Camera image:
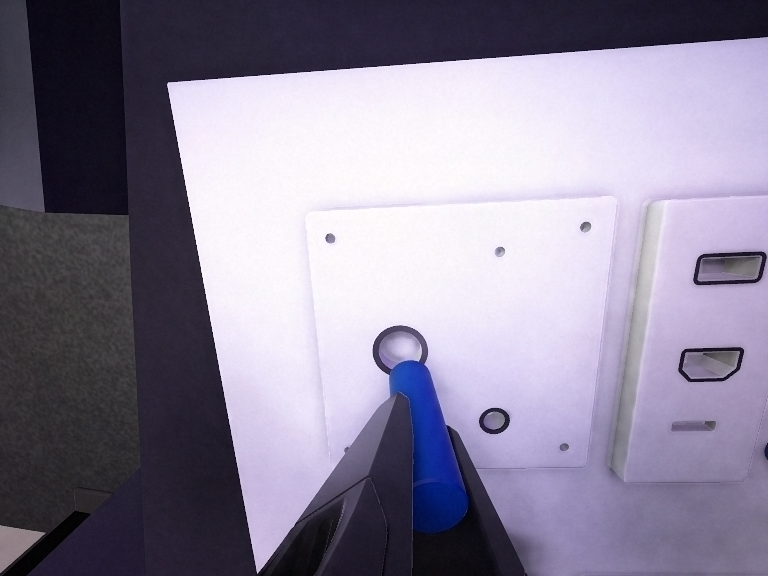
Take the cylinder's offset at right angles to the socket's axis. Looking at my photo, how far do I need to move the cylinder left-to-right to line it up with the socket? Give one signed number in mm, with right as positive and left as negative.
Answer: -3 mm
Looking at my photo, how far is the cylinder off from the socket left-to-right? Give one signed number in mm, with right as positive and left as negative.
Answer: +3 mm
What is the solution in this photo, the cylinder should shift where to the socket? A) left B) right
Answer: A
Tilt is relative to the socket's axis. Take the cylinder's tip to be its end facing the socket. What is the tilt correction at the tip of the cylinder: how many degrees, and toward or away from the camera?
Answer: 4° away from the camera
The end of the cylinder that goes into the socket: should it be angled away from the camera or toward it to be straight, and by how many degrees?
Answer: Away from the camera, 4°
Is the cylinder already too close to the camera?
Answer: No
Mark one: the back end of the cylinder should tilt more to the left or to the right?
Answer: left
